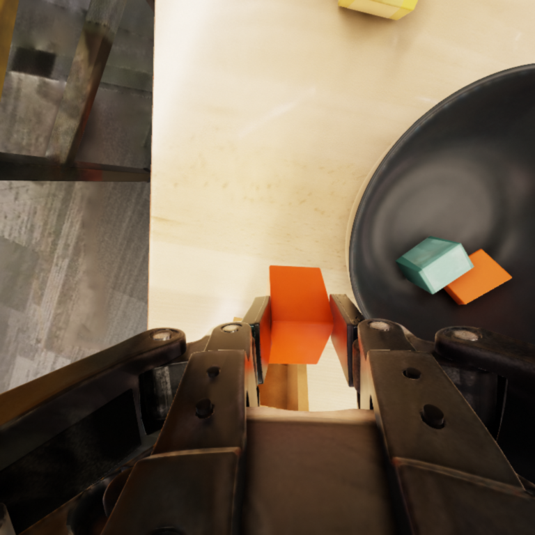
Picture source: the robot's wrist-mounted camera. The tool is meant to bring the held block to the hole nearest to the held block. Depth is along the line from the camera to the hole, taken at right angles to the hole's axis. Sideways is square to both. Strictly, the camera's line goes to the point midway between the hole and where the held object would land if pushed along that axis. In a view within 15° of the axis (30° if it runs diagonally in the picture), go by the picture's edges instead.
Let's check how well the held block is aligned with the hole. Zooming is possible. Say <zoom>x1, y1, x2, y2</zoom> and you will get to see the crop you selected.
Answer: <zoom>150, 230, 380, 460</zoom>
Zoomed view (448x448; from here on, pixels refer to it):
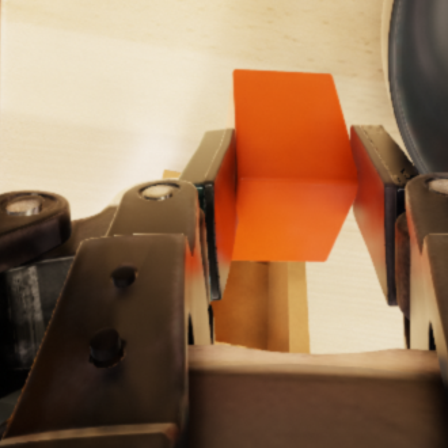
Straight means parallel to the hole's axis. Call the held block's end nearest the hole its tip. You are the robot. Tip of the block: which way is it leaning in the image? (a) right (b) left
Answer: a
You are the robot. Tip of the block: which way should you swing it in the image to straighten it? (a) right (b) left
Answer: b
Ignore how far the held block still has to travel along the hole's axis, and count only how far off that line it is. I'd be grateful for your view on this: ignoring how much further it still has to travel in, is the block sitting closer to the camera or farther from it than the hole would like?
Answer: farther
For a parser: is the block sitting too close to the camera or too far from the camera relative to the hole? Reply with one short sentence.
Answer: It is too far from the camera.
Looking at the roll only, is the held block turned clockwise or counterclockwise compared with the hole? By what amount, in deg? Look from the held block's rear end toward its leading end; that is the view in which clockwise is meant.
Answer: Counterclockwise, 6 degrees
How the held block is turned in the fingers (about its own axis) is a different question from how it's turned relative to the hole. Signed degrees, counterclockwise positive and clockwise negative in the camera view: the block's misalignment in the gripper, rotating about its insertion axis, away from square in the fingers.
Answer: 5°
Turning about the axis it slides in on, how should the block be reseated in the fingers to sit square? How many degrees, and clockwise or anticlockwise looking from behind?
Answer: 5 degrees clockwise
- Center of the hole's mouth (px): (242, 279)
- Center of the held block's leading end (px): (270, 202)
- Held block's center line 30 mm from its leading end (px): (287, 135)
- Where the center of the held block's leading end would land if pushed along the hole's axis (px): (247, 248)
